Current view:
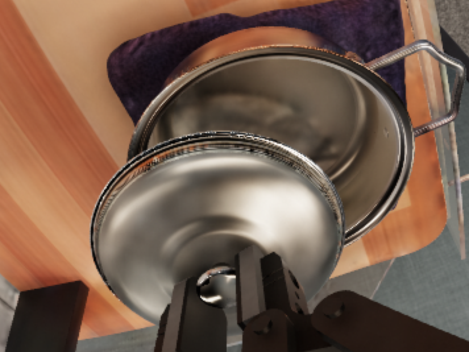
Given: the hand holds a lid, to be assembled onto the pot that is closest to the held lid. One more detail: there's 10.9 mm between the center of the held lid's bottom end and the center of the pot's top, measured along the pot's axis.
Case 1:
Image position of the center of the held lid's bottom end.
[219, 247]
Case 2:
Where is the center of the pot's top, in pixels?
[273, 174]
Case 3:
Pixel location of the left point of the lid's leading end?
[93, 258]
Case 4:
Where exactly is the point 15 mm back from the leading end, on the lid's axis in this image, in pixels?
[221, 275]
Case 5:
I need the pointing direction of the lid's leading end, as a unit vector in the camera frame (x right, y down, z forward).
[-0.10, -0.37, 0.92]
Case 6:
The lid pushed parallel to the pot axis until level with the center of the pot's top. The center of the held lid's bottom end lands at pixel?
[218, 224]
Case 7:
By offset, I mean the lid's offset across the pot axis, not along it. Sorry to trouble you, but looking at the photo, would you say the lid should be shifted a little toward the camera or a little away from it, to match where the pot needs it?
toward
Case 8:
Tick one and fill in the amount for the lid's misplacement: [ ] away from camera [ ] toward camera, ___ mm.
Away from camera, 22.1 mm
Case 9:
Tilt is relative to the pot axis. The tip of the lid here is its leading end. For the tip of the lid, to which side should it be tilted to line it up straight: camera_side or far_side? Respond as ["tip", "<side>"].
["tip", "camera_side"]
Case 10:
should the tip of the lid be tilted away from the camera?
no
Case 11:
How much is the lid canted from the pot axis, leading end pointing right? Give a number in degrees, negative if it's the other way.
-2.8
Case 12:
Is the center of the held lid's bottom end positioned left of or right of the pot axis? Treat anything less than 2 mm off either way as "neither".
Left
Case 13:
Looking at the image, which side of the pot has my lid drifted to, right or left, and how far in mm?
Left, 21.0 mm
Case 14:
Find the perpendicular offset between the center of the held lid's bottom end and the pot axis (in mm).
30.5
